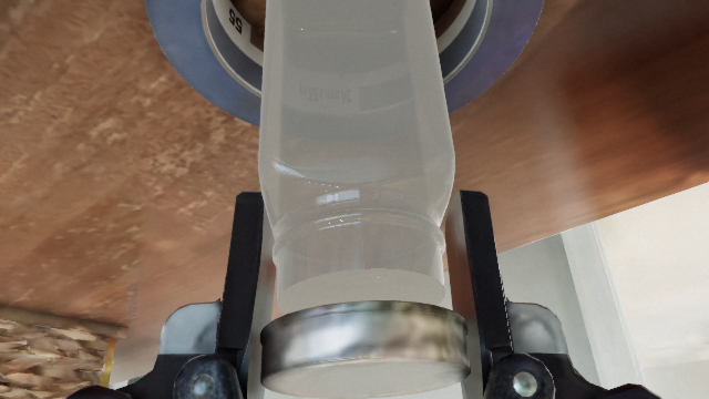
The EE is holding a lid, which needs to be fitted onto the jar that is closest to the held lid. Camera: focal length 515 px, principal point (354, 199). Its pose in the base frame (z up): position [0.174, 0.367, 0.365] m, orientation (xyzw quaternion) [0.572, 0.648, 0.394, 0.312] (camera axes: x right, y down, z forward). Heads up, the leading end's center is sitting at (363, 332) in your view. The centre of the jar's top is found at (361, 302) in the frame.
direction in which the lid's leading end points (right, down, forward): [-0.04, -0.87, 0.50]
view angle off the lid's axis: 75 degrees
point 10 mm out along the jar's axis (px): (364, 348)
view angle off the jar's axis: 72 degrees
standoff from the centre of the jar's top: 5 mm
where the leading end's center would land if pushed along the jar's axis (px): (362, 310)
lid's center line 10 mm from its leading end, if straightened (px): (366, 379)
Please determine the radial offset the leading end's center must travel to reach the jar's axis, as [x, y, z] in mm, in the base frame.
[-5.9, -1.2, 0.0]
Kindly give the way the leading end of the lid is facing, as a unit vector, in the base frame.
[0.00, 0.01, -1.00]
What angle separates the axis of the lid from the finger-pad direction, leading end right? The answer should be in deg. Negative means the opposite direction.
-2
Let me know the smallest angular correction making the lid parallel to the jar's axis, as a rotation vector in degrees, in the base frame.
[0, 0, 0]
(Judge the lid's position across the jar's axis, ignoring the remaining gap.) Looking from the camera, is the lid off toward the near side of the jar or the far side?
Far side
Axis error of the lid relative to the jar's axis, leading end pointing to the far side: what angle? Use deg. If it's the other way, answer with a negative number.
0
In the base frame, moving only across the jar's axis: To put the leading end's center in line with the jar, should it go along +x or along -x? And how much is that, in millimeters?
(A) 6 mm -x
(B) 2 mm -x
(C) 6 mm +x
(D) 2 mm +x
A
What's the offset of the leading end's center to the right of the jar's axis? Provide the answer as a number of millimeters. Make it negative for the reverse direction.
0
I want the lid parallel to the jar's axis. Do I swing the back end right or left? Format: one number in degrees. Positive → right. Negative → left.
0
